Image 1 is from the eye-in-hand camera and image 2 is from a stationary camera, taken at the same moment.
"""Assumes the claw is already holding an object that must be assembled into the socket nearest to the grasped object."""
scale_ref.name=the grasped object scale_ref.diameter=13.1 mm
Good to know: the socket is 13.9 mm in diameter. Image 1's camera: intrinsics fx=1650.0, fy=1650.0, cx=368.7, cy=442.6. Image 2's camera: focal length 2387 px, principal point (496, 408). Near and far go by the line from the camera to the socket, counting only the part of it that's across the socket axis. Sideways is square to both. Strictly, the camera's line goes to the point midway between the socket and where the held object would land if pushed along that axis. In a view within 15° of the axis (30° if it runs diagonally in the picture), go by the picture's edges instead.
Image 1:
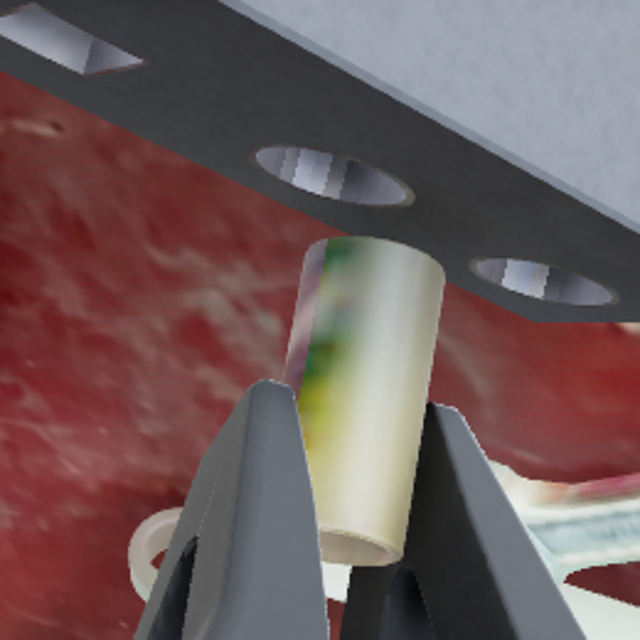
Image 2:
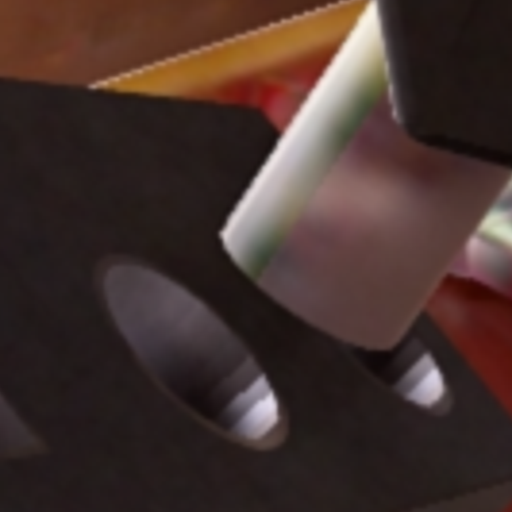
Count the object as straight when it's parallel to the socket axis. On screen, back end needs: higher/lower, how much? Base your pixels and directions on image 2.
Lower, 11°

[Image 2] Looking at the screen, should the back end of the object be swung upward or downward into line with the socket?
downward

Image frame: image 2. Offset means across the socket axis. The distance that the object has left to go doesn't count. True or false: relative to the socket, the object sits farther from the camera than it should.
True
